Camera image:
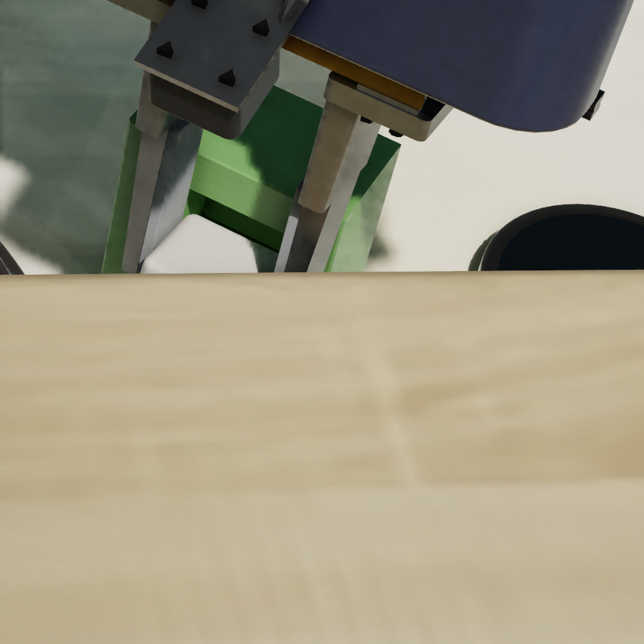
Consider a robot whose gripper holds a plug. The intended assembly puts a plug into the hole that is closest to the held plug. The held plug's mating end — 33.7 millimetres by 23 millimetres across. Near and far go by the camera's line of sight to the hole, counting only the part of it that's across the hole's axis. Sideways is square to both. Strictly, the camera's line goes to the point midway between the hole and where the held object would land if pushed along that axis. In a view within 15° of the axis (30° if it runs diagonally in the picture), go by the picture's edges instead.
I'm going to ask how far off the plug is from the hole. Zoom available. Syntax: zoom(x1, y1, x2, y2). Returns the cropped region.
zoom(110, 140, 360, 390)
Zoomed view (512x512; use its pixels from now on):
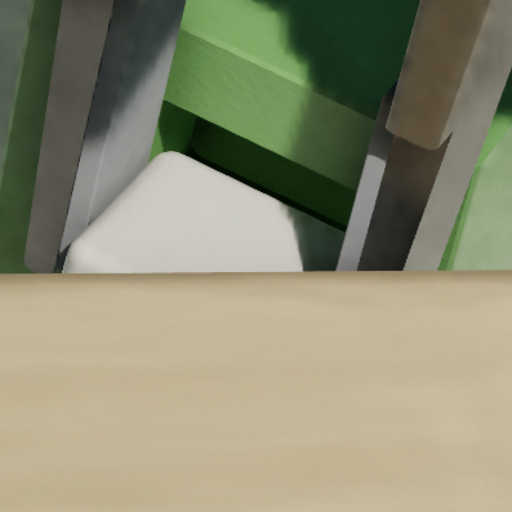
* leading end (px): (254, 257)

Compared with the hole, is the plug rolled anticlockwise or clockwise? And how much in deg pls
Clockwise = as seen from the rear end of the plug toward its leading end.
clockwise, 1°
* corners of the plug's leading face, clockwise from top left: (167, 140), (382, 244), (340, 372), (131, 270)
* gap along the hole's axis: 3.5 mm
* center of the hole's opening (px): (255, 220)
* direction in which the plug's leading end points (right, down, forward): [0.38, -0.51, 0.77]
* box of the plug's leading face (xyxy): [131, 140, 382, 372]

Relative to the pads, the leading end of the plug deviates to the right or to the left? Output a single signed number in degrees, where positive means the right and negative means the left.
-2
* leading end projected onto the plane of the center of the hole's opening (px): (266, 242)

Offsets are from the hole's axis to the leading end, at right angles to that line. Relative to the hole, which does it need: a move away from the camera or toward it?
toward

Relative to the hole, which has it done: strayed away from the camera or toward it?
away

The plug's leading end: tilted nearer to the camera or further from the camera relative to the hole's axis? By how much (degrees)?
further, 6°

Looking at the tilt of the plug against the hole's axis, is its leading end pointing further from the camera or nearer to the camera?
further
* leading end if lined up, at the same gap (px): (243, 234)
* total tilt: 7°
